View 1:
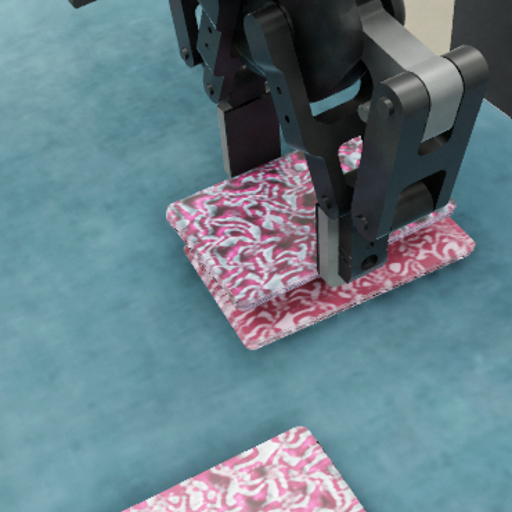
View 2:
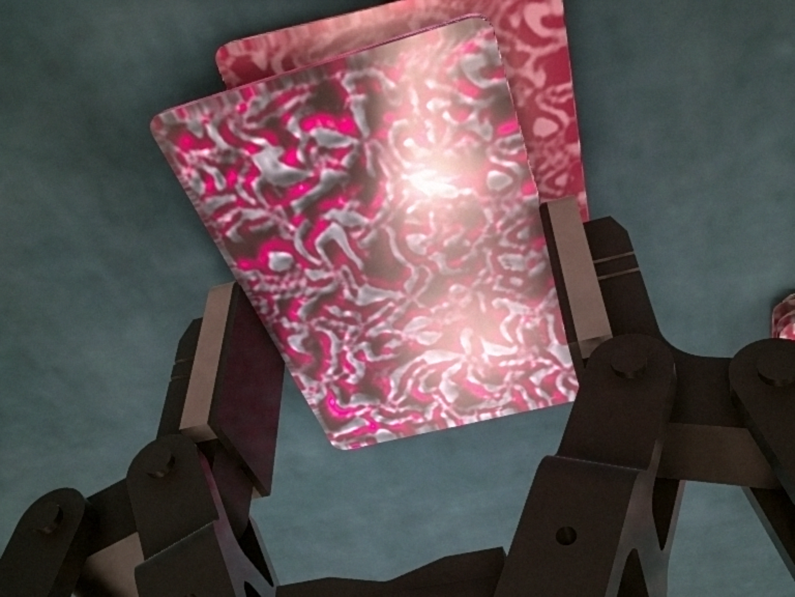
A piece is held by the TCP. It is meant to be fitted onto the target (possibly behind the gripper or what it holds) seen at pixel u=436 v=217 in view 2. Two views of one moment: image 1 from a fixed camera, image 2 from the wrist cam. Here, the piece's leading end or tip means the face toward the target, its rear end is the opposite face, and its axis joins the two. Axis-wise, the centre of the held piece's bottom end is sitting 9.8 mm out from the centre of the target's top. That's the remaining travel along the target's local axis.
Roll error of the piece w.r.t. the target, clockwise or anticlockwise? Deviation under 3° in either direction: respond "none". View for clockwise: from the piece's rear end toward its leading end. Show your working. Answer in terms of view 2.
Across its leading end, its midline runs from (261, 305) to (548, 230)
Matched to the target, that would run from (257, 297) to (550, 239)
So it's rolled about 4° anticlockwise
Answer: Anticlockwise
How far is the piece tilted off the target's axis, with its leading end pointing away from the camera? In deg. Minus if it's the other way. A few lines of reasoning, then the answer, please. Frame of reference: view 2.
Leading end at (399, 269)
10 mm back along its center line: (400, 303)
If it were straight, that would be at (401, 305)
The difference has a component of 2.1 px nearer to the camera
At about 3.89 px/mm, that's 2.1 / 3.89 = 0.5 mm
Its rear end leans asin(0.5 / 10) = 3° that way, so its leading end points further from the camera
Answer: 3
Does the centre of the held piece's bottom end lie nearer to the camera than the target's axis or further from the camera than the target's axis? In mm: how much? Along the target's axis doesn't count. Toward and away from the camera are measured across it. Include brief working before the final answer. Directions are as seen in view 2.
View 2: leading end at (399, 269), target at (436, 217)
View 1: leading end at (304, 213), target at (322, 242)
Let g be the gap along the axis, d the offset away from view 2's camera, and s the offset to the right in view 2
s ≈ -7.8 mm
In view 2 it looks 9.1 mm out along the axis: 0.63 g + 0.77 d + 0.03 s = 9.1
In view 1 it looks 11.0 mm out along the axis: 0.66 g - 0.24 d - 0.71 s = 11.0
Solving: g = 9.8 mm, d = 4.1 mm
Answer: 4.1 mm further
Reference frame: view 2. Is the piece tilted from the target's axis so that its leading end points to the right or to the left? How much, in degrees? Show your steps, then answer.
Leading end at (399, 269)
10 mm back along its center line: (400, 303)
If it were straight, that would be at (401, 305)
The difference has a component of 0.7 px to the left
At about 5.46 px/mm, that's 0.7 / 5.46 = 0.1 mm
Its rear end leans asin(0.1 / 10) = 1° that way, so its leading end points to the right
Answer: 1° right
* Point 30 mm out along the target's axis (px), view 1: (320, 185)
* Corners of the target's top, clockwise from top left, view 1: (181, 238), (384, 153), (481, 246), (250, 346)
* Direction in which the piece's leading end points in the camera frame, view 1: [0.18, 0.70, 0.69]
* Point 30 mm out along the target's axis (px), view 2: (446, 328)
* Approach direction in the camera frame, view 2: [-0.02, -0.70, 0.72]
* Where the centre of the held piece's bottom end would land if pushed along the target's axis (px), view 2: (398, 236)
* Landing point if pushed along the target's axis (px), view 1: (305, 231)
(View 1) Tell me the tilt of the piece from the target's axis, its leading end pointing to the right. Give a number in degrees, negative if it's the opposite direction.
-3
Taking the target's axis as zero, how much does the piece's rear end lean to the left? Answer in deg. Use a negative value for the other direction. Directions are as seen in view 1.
-3
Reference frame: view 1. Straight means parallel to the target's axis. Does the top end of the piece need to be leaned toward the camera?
Yes
